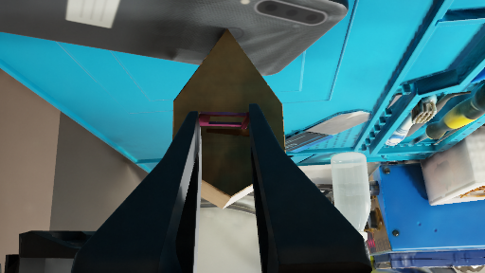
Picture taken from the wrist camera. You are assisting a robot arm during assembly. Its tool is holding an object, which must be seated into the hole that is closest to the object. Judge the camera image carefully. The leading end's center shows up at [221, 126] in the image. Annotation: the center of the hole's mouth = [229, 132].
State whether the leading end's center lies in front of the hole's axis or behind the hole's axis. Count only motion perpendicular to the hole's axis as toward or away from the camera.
In front
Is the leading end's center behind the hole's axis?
No
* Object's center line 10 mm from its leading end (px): [225, 117]
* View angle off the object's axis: 21°
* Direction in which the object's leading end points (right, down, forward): [-0.17, 0.31, 0.94]
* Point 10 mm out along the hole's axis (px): [233, 124]
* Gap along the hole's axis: 11 mm
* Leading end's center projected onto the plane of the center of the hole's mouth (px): [218, 135]
